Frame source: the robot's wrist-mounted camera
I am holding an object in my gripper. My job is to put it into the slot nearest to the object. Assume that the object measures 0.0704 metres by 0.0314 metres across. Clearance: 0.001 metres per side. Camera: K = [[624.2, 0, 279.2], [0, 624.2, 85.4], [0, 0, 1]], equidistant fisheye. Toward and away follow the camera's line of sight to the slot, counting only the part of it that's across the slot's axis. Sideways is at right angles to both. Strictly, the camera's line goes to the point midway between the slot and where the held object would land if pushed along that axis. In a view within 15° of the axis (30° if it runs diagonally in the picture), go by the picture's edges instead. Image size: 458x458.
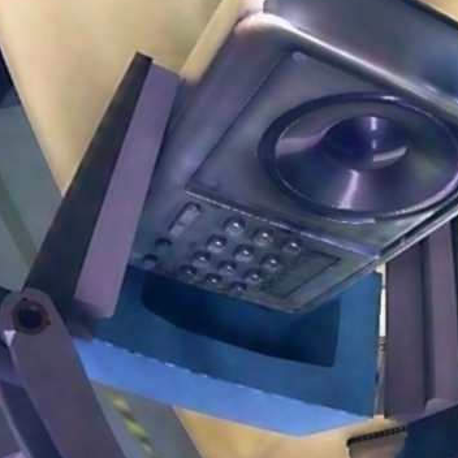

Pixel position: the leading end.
(208, 252)
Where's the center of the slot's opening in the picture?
(248, 302)
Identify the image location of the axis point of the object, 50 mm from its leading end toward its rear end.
(278, 181)
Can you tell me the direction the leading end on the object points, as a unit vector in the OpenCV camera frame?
[-0.45, 0.58, 0.68]
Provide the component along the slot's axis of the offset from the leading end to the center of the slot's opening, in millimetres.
7.7 mm
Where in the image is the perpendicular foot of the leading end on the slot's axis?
(258, 295)
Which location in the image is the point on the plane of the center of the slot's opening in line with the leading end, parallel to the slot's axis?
(199, 260)
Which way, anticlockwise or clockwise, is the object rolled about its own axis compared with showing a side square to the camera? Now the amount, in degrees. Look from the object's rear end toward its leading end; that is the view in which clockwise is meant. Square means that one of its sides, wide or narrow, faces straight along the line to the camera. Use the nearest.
Anticlockwise, 30°
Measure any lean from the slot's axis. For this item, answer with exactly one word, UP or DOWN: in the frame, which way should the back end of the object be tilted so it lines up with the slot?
DOWN
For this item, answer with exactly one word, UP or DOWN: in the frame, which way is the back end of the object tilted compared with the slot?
UP
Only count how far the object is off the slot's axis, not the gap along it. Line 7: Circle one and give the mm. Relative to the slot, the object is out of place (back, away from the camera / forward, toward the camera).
Forward, toward the camera, 5.1 mm
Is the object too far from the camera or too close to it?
Too close to the camera, by 5.1 mm.
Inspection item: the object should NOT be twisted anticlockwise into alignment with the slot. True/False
True
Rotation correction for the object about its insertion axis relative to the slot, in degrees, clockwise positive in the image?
+2
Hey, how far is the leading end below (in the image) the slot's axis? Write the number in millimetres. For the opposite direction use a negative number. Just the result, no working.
-21.0
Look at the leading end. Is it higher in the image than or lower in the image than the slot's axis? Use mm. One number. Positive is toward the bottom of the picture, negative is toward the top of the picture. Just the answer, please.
-21.0
